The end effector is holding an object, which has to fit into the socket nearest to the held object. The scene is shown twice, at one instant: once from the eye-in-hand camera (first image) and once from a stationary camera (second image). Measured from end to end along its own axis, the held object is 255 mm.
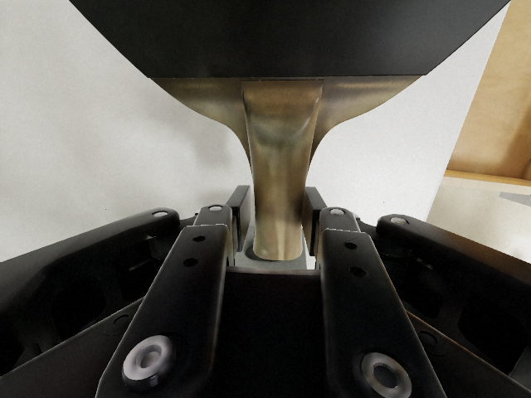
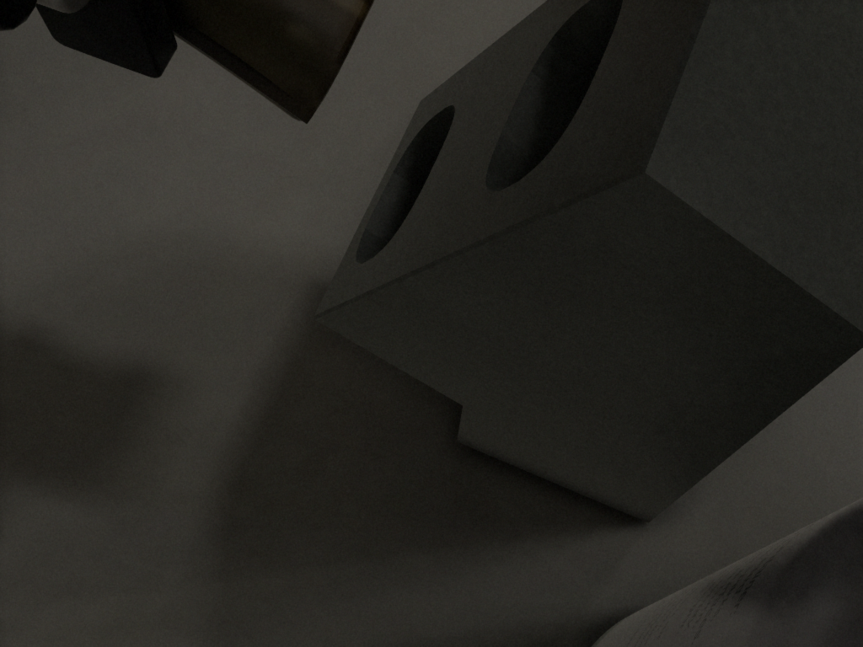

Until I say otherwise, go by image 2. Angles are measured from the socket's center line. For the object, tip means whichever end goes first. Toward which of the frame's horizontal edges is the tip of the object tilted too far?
Toward the top edge
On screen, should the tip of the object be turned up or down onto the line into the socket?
down
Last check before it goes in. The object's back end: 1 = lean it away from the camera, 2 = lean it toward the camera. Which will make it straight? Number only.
2
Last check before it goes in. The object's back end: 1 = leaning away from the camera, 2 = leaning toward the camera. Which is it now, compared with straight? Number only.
1
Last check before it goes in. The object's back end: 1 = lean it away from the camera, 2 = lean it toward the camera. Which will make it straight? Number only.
2
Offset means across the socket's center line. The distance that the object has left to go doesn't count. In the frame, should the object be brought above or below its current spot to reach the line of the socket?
Below
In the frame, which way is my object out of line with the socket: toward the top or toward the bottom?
top
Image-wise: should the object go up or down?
Down
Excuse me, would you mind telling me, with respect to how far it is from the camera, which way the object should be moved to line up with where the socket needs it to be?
Farther from the camera
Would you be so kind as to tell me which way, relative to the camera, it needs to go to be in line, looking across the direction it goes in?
Away from the camera
